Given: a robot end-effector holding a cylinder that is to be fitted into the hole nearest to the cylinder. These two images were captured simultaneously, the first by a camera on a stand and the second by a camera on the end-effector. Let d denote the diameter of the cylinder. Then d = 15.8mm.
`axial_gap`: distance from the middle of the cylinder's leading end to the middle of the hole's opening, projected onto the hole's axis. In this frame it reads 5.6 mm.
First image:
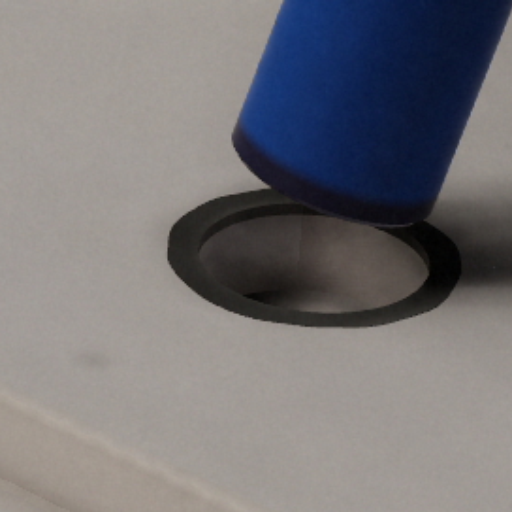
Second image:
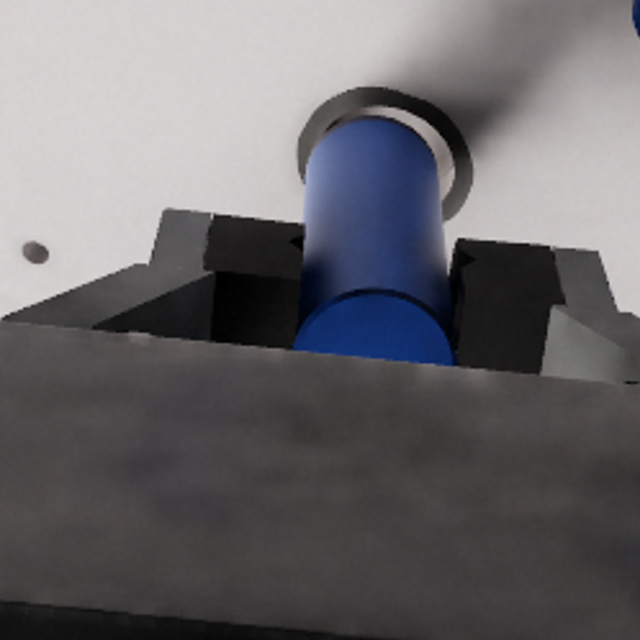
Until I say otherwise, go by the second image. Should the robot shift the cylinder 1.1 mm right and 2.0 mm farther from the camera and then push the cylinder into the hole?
No. Swing the cylinder's back end 7 degrees left and 15 degrees farther from the camera, pivoting on its leading end. Then make that move, and push it straight in.
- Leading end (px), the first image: (330, 177)
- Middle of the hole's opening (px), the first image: (314, 257)
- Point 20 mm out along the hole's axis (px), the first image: (335, 12)
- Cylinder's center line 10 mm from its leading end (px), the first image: (376, 57)
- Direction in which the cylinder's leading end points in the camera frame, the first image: [-0.35, 0.84, 0.41]
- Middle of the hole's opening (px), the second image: (384, 165)
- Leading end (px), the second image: (371, 175)
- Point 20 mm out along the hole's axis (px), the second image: (354, 261)
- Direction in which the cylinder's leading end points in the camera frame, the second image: [0.04, -0.38, 0.92]
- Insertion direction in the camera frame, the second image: [0.22, -0.56, 0.80]
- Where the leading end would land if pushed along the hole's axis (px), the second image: (379, 150)
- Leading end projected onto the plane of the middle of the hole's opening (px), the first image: (324, 244)
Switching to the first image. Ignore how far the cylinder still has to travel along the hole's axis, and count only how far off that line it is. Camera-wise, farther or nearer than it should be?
Farther
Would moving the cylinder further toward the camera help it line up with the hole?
Yes
